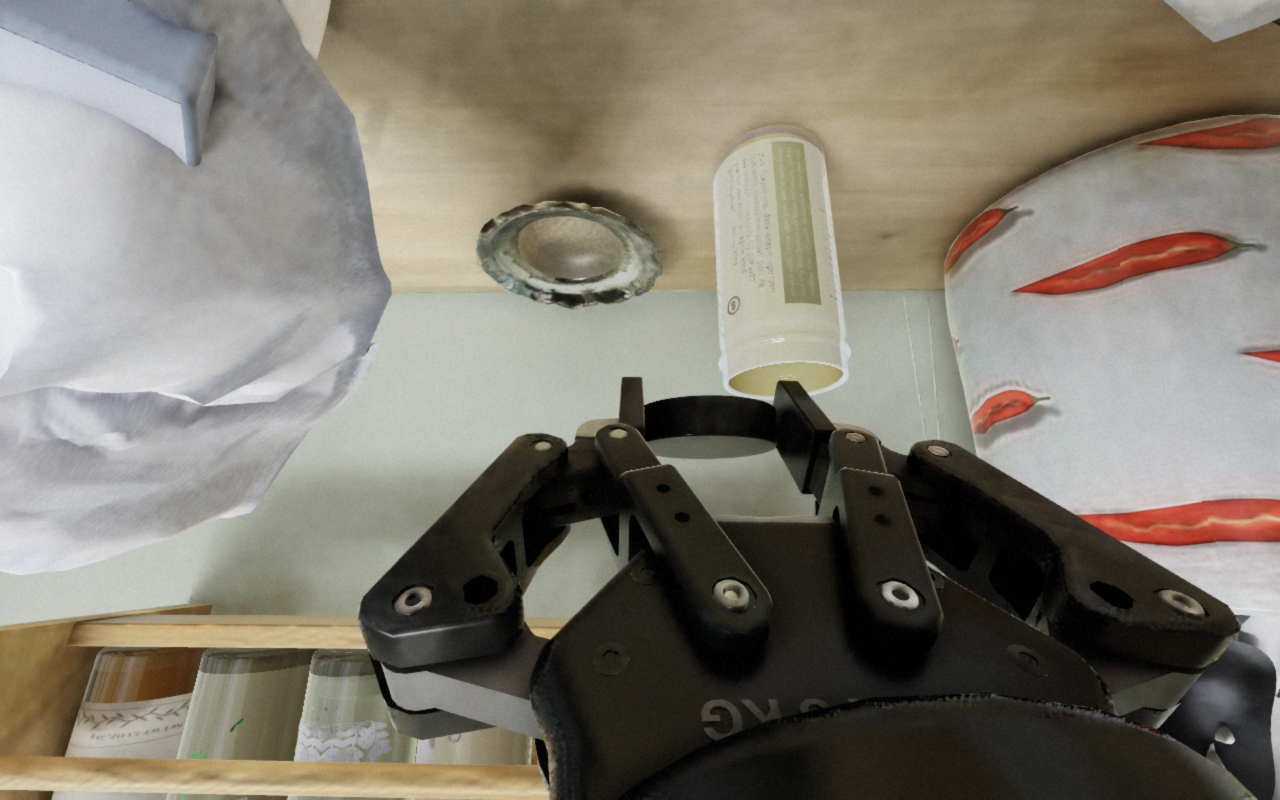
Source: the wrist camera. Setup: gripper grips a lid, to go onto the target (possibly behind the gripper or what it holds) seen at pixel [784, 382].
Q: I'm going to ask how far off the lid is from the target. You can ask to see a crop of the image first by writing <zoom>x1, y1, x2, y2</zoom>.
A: <zoom>560, 250, 990, 680</zoom>
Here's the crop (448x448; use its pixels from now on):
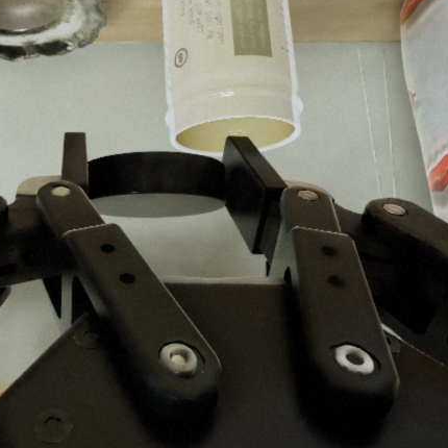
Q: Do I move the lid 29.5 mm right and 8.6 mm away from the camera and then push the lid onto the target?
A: Yes. It's already straight, so go ahead.
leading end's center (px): (150, 171)
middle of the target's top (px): (233, 138)
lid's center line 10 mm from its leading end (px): (151, 199)
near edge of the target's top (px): (237, 115)
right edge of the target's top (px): (301, 133)
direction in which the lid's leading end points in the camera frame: [0.01, -0.96, 0.27]
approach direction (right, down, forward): [0.01, -0.96, 0.29]
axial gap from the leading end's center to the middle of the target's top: 13.0 mm
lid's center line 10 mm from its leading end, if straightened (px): (151, 199)
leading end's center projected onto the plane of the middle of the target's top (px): (149, 135)
